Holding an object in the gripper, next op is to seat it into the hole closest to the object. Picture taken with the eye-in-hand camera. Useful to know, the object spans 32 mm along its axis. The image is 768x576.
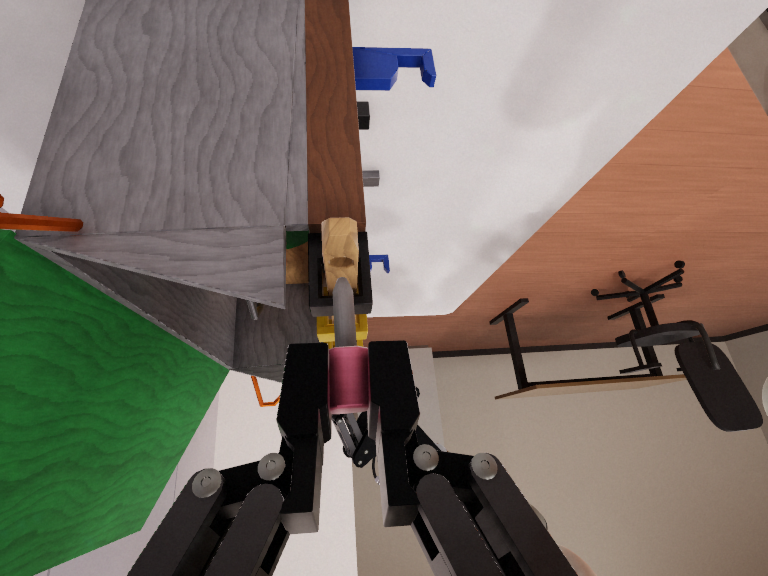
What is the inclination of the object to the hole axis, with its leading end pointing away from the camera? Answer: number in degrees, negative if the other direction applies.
1
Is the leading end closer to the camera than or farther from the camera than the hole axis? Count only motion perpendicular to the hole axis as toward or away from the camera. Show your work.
Leading end at x=341, y=278, hole at x=341, y=262
Gap along the axis ≈ 5.4 mm
Pushed straight in, it lands at x=341, y=258
Its miss has a component of 4.0 px closer to the camera
Scale that way ≈ 1.69 px/mm
Offset = 4.0 / 1.69 = 2.4 mm
Answer: closer
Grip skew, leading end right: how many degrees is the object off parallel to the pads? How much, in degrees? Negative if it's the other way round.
-3
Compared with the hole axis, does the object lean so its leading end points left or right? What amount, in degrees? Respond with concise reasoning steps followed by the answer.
Leading end at x=341, y=278
30 mm back along its center line: x=349, y=401
If it were straight, that would be at x=348, y=401
The difference has a component of 1.1 px right
At about 4.54 px/mm, that's 1.1 / 4.54 = 0.2 mm
Its back end leans asin(0.2 / 30) = 0° that way
Answer: 0 deg
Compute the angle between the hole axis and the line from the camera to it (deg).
64
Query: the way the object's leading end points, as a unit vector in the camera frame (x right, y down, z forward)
[-0.09, -0.92, 0.38]
